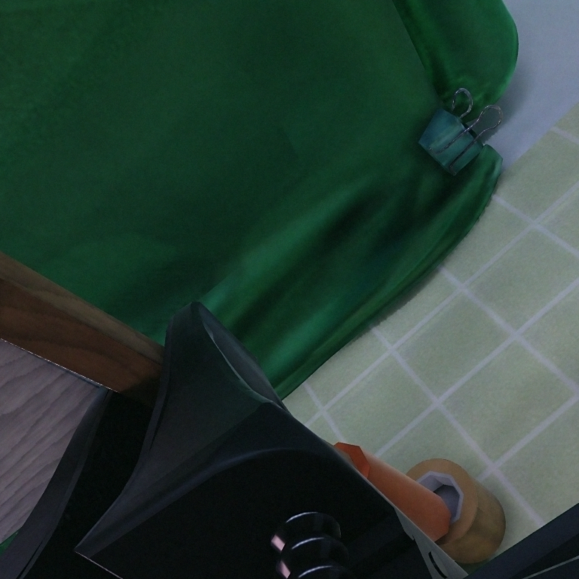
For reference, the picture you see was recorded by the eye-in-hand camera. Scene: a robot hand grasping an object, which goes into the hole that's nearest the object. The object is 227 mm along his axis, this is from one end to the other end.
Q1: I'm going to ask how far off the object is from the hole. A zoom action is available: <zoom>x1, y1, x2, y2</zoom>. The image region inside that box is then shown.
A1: <zoom>350, 419, 510, 579</zoom>
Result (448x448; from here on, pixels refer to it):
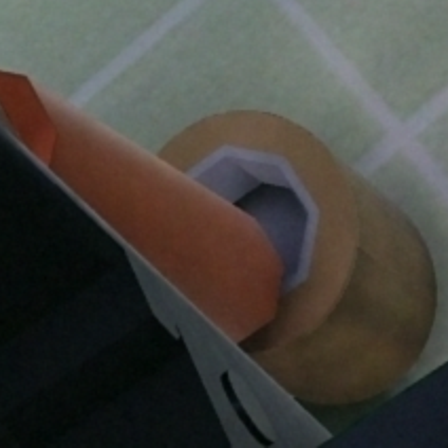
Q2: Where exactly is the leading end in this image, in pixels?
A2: (219, 276)
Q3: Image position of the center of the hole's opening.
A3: (238, 228)
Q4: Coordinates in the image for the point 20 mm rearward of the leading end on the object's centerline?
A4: (166, 248)
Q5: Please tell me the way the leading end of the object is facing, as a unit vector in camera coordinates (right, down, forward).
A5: [0.49, 0.44, 0.75]
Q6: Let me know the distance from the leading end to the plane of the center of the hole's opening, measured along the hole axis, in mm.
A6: 4
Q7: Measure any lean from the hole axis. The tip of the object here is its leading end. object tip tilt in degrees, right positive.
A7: -3
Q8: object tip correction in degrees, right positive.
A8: 3
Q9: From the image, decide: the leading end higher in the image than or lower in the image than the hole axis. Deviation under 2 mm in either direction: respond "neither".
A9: Lower
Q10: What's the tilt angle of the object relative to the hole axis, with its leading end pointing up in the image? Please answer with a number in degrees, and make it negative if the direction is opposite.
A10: 4
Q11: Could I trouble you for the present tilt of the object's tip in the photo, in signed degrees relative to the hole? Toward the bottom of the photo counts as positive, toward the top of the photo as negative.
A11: -4°
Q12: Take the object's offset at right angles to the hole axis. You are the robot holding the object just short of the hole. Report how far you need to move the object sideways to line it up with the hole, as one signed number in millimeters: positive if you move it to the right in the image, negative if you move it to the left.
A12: +2 mm
